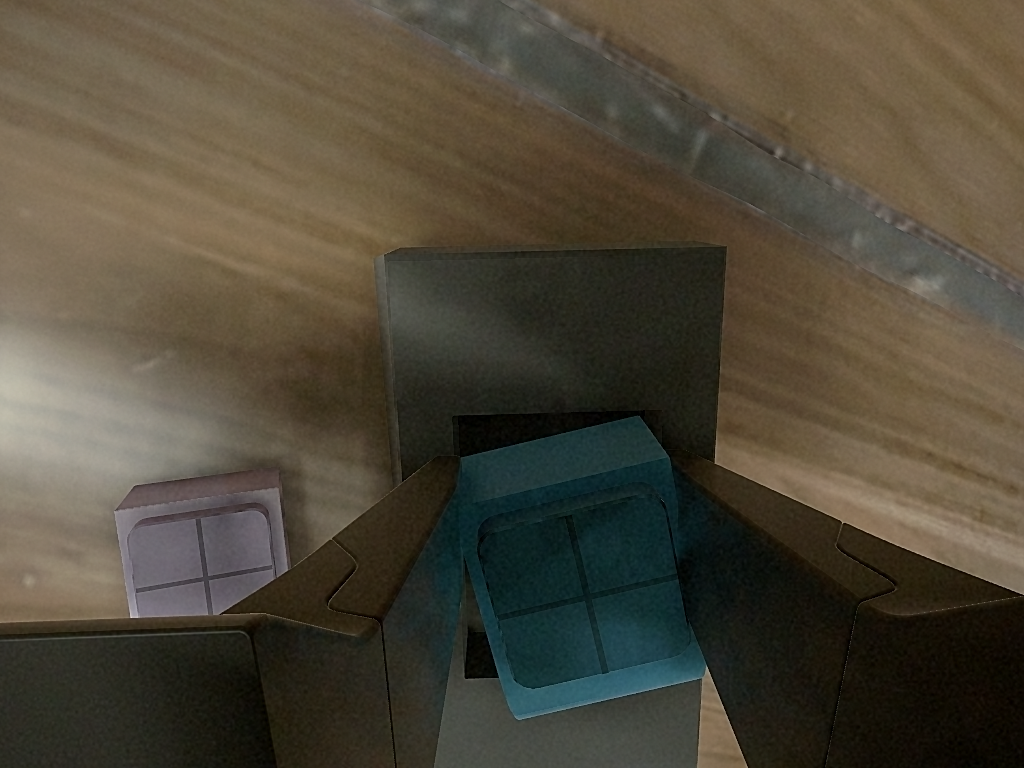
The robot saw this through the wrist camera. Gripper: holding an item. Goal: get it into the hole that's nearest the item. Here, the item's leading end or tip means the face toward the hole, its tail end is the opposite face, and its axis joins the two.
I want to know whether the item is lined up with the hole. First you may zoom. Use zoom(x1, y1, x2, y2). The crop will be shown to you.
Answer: zoom(290, 278, 780, 768)
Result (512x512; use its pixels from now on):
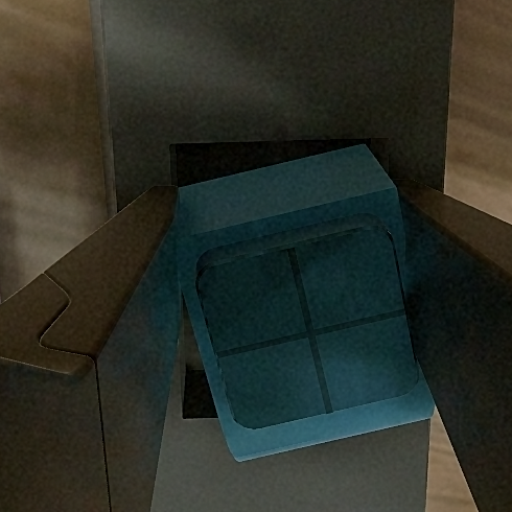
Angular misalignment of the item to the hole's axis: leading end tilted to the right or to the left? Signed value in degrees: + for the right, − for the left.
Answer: -1
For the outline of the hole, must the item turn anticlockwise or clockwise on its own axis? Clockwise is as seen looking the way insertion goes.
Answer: Clockwise
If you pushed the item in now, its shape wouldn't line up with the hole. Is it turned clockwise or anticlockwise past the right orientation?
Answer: It's turned anticlockwise past it.
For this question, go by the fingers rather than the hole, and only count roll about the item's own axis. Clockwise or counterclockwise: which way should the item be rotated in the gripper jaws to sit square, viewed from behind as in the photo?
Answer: Clockwise
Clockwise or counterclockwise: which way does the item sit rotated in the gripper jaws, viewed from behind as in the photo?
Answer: Counterclockwise
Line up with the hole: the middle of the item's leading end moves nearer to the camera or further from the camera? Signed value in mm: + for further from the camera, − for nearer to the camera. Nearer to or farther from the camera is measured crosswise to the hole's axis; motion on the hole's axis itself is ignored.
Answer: -2
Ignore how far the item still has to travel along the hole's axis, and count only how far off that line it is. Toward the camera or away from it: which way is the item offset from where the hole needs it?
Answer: Away
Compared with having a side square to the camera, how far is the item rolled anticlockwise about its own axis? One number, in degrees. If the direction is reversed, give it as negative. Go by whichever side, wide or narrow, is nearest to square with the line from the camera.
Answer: -1
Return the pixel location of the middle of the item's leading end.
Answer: (299, 294)
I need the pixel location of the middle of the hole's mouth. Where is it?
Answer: (280, 285)
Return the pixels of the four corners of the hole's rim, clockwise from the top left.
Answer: (169, 143), (389, 137), (380, 412), (182, 418)
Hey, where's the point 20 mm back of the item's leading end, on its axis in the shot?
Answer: (318, 366)
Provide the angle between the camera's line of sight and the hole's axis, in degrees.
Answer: 29 deg
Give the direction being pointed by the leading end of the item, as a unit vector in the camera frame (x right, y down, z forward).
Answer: [-0.04, -0.26, 0.96]
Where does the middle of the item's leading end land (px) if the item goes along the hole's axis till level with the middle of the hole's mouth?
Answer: (298, 291)
